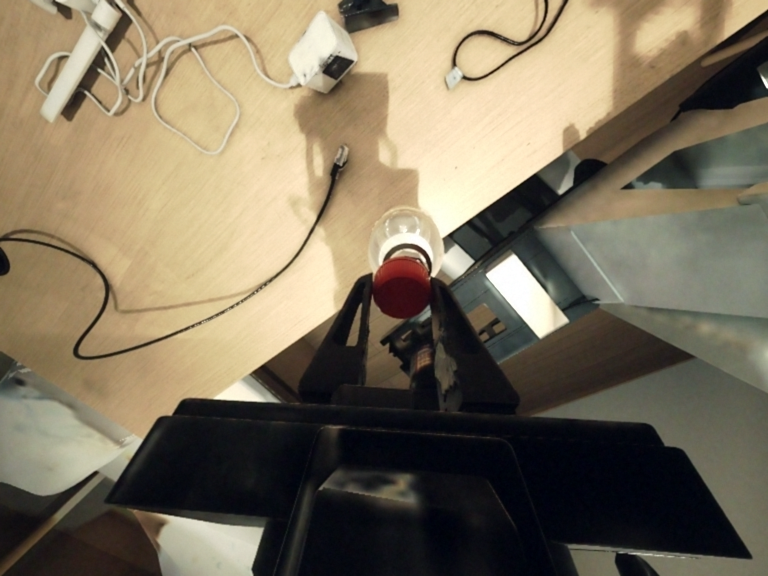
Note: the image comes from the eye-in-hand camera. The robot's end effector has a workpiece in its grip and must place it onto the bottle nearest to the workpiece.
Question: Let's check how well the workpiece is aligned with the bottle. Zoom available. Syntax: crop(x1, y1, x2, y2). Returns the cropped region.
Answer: crop(350, 230, 460, 340)
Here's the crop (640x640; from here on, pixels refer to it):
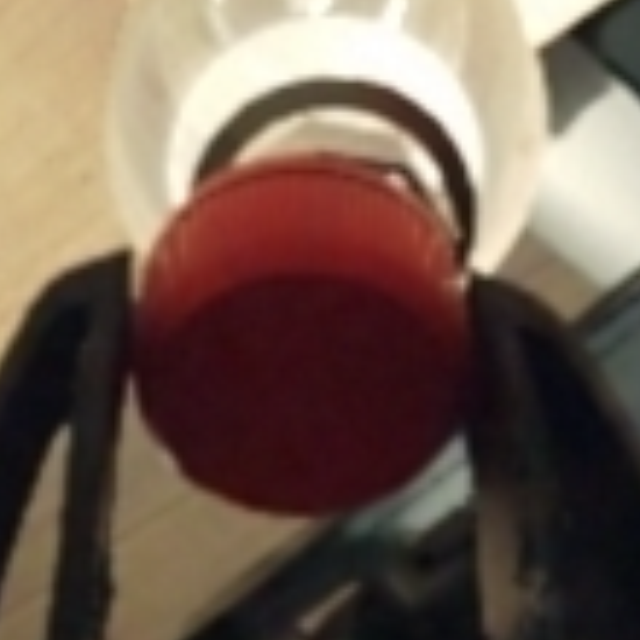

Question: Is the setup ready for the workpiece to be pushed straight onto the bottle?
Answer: No. Swing the workpiece's back end 11 degrees toward the viewer, pivoting on its leading end. Shift the workpiece 0.37 cm to the right. Then slide it straight on.

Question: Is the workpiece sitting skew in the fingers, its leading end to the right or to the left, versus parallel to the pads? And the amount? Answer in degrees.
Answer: right, 1 degree
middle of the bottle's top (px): (334, 268)
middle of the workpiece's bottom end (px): (298, 296)
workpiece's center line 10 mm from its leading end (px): (300, 354)
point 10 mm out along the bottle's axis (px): (338, 304)
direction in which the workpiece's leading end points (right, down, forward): [0.05, -0.56, 0.83]
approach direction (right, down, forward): [0.07, -0.38, 0.92]
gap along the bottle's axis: 0.66 cm
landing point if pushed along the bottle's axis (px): (298, 273)
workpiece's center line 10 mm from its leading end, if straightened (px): (299, 335)
